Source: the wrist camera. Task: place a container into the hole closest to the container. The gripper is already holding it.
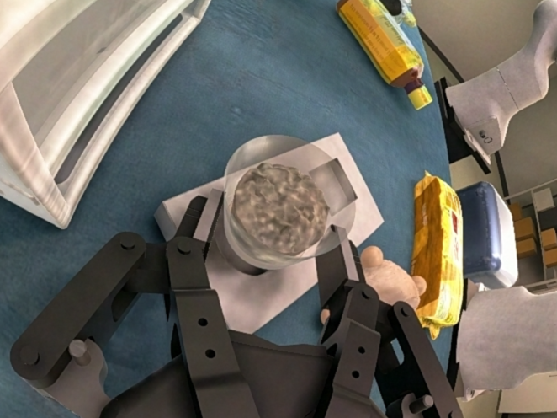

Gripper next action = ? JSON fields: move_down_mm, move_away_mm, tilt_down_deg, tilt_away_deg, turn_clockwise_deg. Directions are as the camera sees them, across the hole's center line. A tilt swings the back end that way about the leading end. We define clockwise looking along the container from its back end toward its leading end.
{"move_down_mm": -0.3, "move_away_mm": 0.0, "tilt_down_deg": 16, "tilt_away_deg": 8, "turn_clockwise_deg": 0}
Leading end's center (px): [267, 227]
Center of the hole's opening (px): [256, 231]
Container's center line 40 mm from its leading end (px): [294, 189]
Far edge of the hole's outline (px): [289, 218]
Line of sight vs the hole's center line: 30°
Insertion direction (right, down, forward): [-0.51, 0.32, 0.80]
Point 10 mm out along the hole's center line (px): [264, 227]
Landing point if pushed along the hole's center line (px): [256, 231]
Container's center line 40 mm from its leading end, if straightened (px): [315, 208]
